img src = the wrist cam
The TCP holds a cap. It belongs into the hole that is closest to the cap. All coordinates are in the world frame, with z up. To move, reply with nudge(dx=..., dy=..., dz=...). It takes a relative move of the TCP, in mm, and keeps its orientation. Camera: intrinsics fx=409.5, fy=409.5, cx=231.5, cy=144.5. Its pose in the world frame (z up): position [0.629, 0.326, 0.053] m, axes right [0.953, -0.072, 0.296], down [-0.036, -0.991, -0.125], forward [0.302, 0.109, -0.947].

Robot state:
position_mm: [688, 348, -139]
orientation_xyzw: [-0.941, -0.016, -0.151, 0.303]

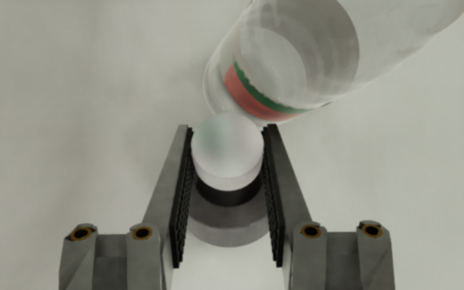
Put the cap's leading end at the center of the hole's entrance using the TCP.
nudge(dx=5, dy=-7, dz=-16)
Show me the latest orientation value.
[-0.941, -0.016, -0.151, 0.303]
